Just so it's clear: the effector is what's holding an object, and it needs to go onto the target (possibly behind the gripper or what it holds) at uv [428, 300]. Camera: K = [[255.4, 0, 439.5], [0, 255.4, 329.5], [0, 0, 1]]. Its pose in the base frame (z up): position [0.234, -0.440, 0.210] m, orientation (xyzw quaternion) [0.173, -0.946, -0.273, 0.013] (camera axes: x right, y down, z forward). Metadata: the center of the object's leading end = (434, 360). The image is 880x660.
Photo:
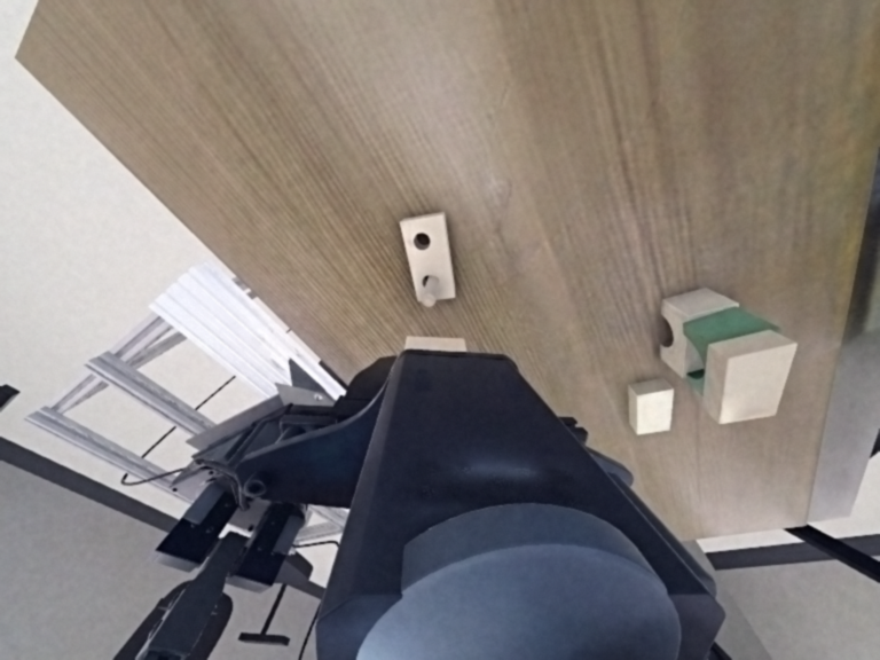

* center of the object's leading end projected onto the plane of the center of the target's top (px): (439, 324)
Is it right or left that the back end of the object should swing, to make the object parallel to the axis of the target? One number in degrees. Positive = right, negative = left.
-5
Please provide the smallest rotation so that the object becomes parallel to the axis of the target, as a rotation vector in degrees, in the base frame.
[-6, 5, 0]
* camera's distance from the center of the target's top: 16.3 cm
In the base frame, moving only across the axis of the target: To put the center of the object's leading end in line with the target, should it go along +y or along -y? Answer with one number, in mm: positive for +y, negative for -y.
-13.6
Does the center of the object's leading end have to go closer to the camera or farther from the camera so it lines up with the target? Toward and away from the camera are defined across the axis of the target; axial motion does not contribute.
closer
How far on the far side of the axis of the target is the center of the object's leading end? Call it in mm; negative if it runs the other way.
+15.4
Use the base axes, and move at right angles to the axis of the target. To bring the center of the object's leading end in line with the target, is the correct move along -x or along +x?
+x
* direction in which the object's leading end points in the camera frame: [-0.04, -0.47, 0.88]
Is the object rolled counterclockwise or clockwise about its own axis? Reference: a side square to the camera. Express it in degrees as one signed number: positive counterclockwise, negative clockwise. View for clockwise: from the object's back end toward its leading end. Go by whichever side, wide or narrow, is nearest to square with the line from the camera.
-4
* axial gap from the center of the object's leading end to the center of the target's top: 38.4 mm
